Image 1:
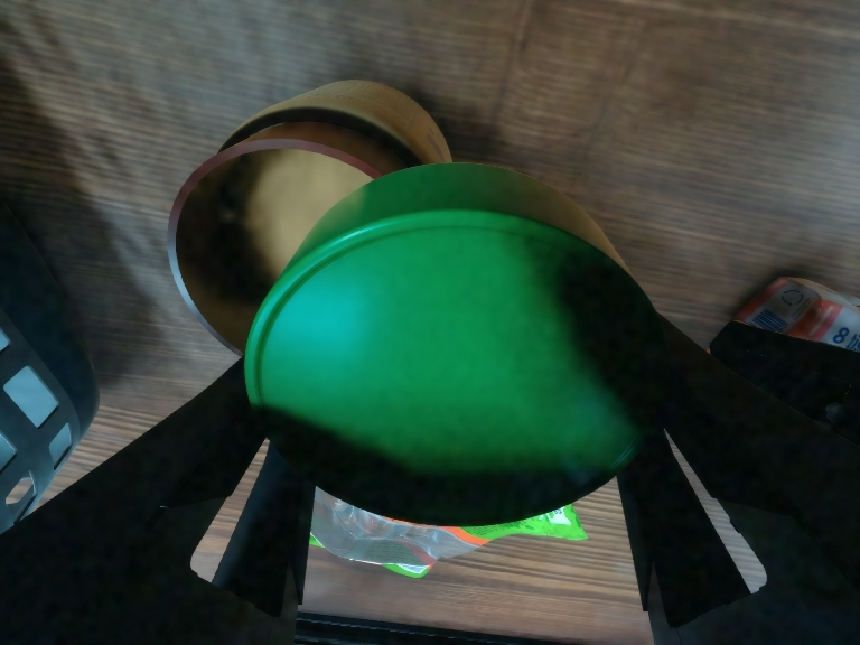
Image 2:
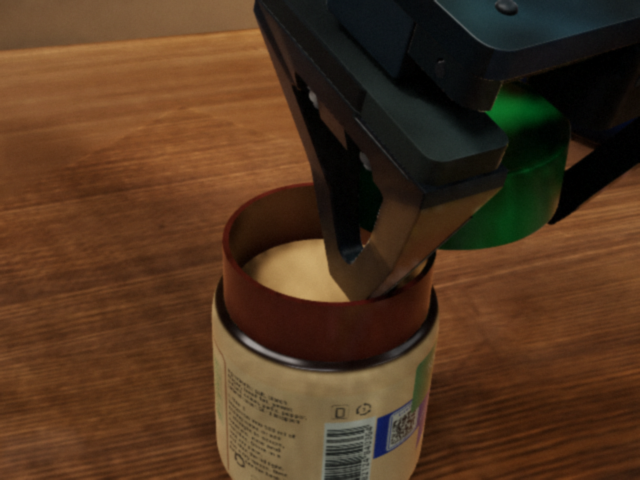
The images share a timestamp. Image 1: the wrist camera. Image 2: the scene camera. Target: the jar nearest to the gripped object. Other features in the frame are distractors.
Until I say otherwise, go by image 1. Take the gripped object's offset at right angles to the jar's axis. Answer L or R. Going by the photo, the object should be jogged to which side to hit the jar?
L
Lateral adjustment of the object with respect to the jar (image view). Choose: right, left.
Left
